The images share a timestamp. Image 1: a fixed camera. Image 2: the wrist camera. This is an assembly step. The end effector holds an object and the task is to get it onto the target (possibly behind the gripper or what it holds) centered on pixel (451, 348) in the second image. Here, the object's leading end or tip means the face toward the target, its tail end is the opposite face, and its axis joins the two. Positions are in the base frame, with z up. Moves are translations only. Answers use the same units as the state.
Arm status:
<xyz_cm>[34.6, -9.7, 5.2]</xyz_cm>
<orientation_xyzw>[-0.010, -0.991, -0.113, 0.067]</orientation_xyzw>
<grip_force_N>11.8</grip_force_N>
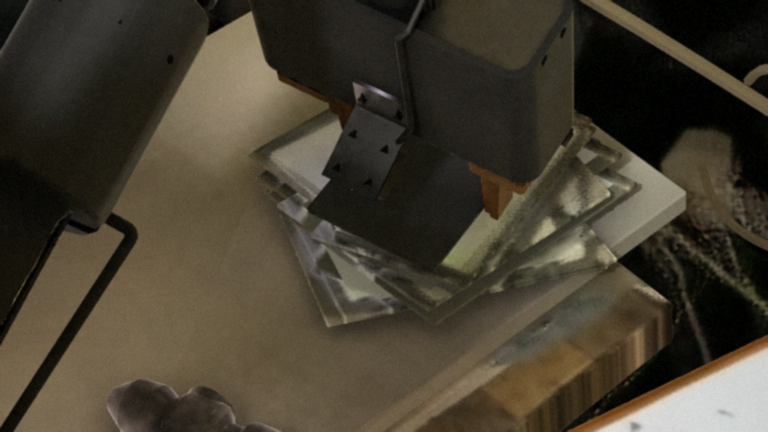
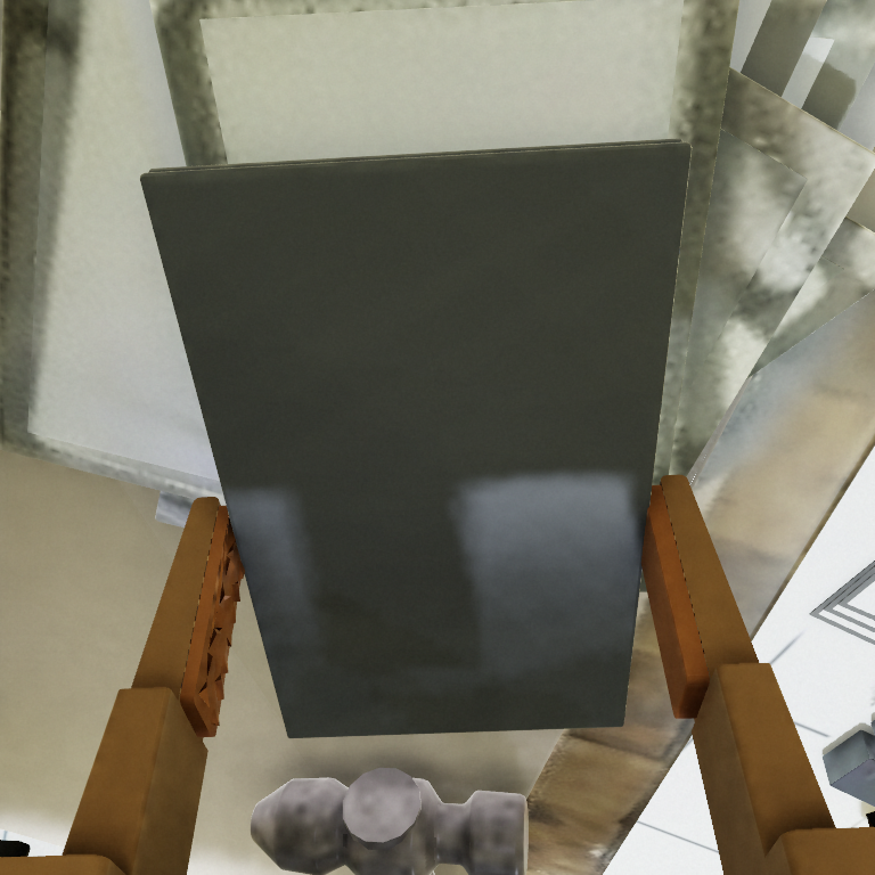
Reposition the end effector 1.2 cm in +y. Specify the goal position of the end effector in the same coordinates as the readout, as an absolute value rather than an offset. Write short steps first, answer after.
Now at [34.6, -9.7, 5.2]
Move by [0.0, 1.2, 0.0]
x: 34.6 + 0.0 = 34.6
y: -9.7 + 1.2 = -8.5
z: 5.2 + 0.0 = 5.2
Answer: [34.6, -8.5, 5.2]
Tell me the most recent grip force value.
11.8 N
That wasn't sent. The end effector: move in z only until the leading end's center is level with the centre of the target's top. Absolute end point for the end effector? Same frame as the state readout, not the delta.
[34.6, -9.7, 2.7]
